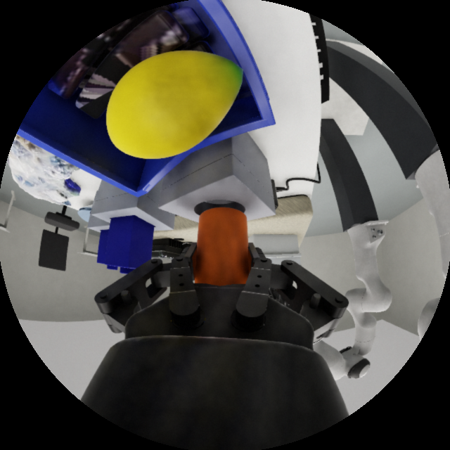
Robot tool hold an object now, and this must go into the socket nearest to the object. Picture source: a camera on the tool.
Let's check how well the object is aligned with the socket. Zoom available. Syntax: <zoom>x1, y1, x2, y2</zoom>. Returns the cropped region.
<zoom>170, 180, 300, 310</zoom>
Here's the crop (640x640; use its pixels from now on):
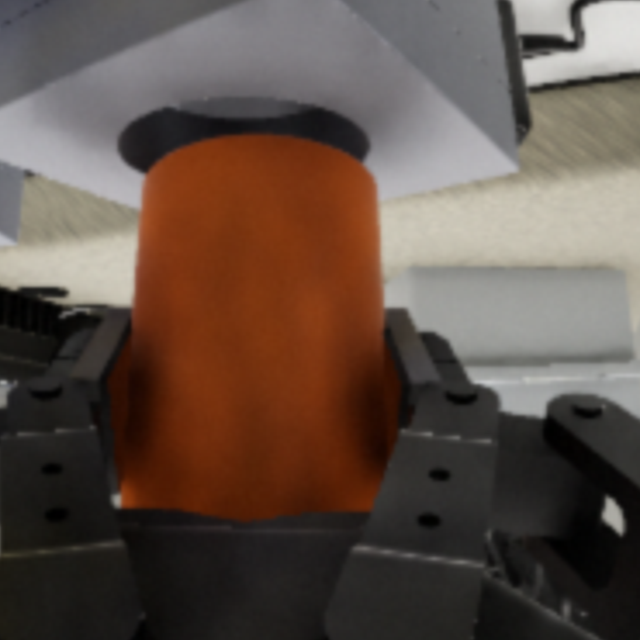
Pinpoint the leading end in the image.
(260, 194)
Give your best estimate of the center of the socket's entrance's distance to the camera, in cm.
16.2 cm
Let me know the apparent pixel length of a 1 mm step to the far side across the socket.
1.8
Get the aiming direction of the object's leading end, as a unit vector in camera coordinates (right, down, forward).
[0.01, -0.91, 0.42]
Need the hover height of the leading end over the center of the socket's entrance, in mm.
9.1 mm
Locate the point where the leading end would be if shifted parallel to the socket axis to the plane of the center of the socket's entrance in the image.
(259, 153)
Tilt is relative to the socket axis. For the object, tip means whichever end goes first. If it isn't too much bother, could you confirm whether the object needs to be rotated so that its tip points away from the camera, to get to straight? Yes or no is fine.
No
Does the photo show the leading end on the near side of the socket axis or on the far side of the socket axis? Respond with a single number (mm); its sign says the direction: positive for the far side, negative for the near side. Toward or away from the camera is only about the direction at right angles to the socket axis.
0.1
